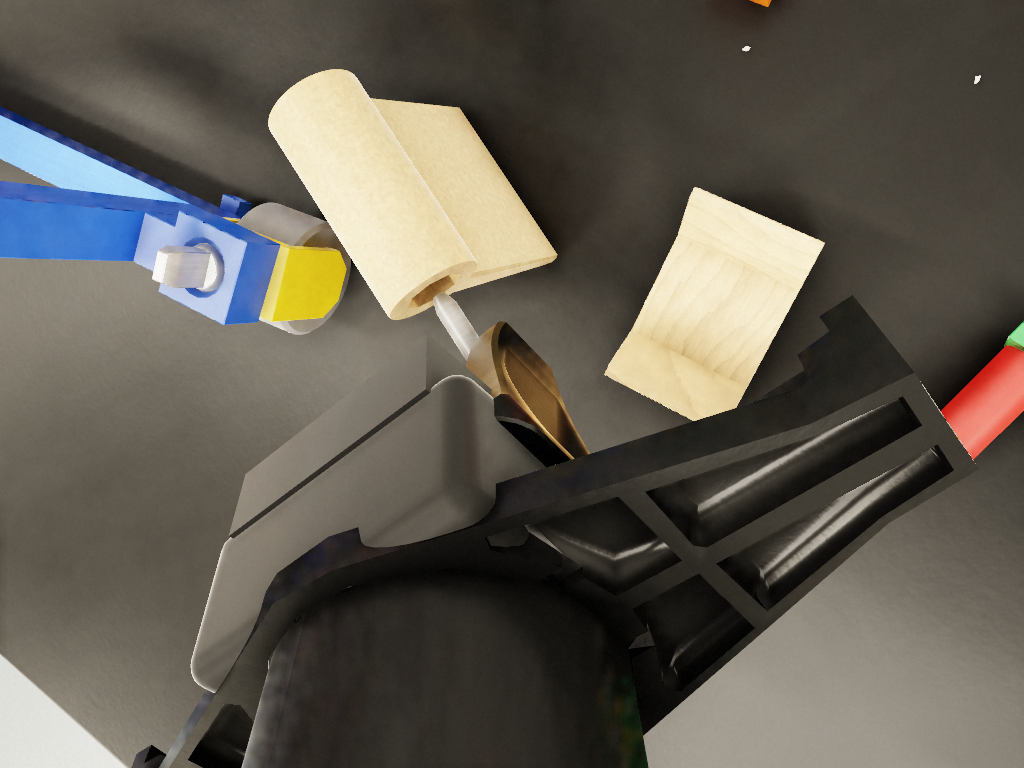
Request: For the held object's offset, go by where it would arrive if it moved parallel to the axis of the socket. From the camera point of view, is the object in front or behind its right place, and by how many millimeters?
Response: In front, 3 mm
